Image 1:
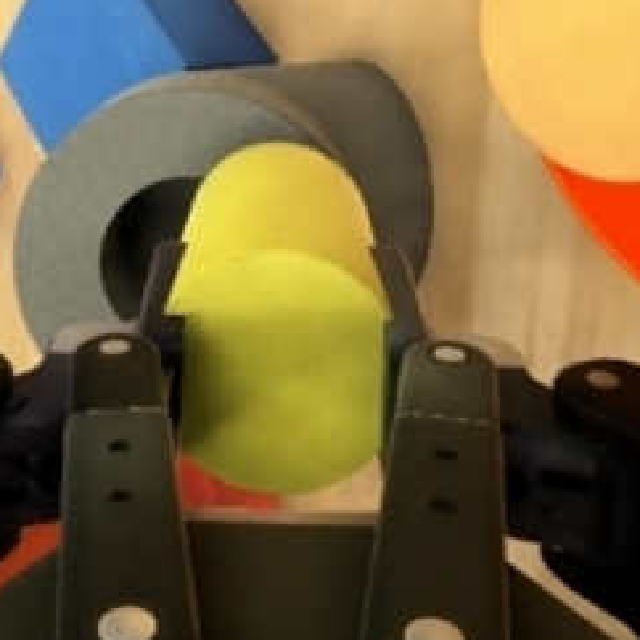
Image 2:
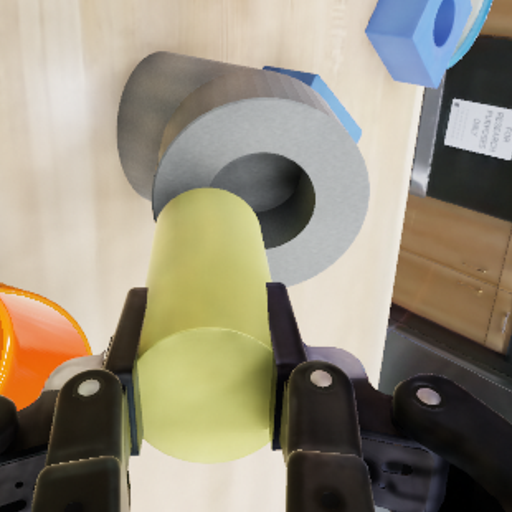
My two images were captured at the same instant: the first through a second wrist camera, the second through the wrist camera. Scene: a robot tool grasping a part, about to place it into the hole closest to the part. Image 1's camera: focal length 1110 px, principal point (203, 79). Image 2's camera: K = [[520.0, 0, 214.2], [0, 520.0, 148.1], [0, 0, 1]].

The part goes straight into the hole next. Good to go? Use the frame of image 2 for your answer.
Not yet. Tilt the part's back end 3 degrees away from the camera, pivoting on its leading end. Shift the part 20 mm right and 8 mm towards the camera. Then guide it straight in.
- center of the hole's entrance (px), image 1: (189, 265)
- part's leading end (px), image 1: (278, 230)
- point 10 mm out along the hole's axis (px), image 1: (185, 278)
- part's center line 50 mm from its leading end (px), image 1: (279, 313)
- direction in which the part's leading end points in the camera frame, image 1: [0.07, -0.15, 0.99]
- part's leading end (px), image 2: (207, 236)
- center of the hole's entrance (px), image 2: (260, 203)
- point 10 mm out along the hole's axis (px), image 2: (263, 216)
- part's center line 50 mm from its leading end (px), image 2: (207, 328)
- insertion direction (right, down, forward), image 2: [-0.02, -0.38, 0.92]
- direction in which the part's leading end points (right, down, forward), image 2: [-0.01, -0.34, 0.94]
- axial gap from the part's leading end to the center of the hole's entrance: 6 mm
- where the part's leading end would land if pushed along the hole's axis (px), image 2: (207, 228)
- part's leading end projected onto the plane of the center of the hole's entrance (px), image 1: (278, 224)
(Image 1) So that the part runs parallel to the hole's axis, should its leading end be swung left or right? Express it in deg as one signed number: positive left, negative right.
0
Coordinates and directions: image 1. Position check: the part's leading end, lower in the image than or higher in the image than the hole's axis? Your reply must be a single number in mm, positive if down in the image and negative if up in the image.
-10
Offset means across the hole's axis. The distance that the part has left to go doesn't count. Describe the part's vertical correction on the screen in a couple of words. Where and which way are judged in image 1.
Move it down
